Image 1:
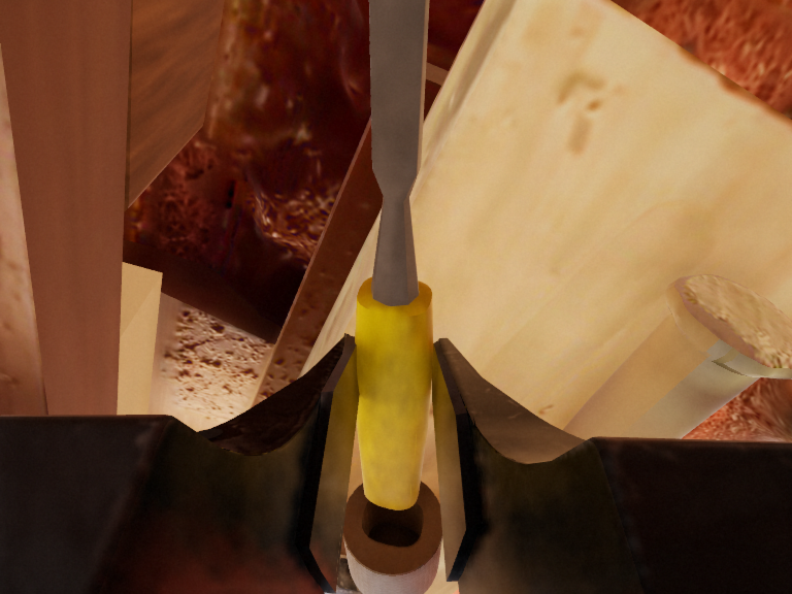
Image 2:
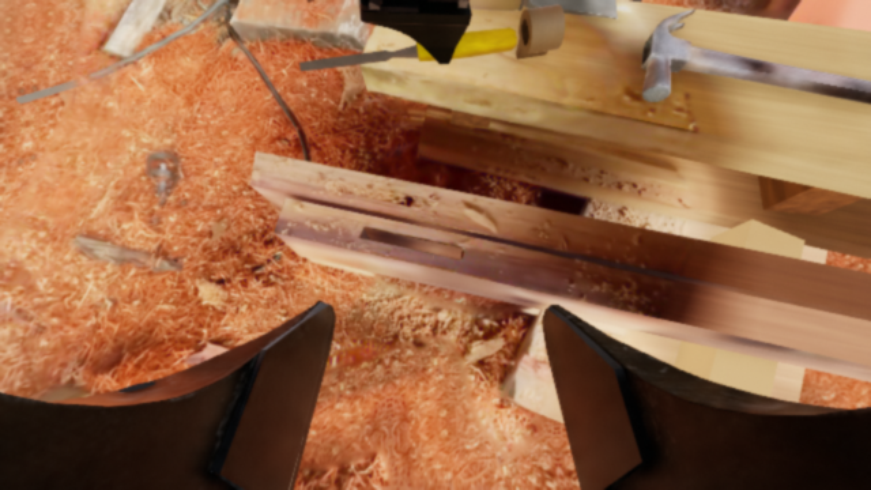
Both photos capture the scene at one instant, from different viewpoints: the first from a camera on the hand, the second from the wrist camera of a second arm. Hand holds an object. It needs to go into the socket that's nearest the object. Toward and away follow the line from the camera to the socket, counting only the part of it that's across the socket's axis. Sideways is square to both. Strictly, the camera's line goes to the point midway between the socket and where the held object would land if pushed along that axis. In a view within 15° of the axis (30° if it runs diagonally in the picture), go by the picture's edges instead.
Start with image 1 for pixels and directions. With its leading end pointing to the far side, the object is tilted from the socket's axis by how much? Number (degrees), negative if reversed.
0
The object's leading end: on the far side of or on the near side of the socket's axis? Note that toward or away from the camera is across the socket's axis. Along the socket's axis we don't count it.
far side
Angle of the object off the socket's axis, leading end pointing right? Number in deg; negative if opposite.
-1
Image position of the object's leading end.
(391,493)
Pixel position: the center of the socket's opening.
(392,519)
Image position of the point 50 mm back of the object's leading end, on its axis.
(392,426)
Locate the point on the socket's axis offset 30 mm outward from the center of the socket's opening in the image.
(392,484)
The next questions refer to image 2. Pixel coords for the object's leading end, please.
(515,38)
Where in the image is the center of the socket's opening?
(525,32)
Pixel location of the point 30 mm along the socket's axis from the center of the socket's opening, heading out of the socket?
(499,36)
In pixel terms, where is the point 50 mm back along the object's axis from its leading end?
(472,44)
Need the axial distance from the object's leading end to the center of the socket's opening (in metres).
0.0099 m
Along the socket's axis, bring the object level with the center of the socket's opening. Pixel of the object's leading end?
(524,37)
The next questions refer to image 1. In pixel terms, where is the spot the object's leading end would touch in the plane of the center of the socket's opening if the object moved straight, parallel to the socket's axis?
(392,504)
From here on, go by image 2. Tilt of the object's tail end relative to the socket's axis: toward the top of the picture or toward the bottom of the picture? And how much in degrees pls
up, 1 deg
